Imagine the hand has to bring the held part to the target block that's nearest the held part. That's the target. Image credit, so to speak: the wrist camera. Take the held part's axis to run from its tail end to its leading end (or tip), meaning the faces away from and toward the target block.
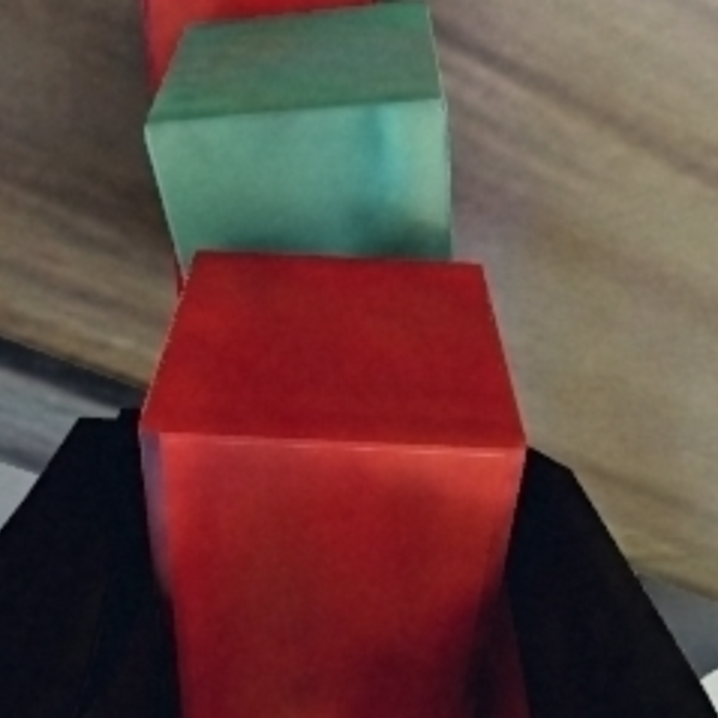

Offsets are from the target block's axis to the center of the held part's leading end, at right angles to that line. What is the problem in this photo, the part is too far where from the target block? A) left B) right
B
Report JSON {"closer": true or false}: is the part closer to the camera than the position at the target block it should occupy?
{"closer": false}
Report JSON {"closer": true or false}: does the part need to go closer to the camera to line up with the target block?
{"closer": true}
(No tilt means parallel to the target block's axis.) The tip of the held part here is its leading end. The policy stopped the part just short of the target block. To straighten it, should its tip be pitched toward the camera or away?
Its tip should be pitched toward the camera.
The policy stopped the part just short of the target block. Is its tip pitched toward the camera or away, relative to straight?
Its tip is pitched away from the camera.
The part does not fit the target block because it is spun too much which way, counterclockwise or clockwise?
clockwise
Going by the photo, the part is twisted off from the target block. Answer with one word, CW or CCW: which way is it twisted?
CW
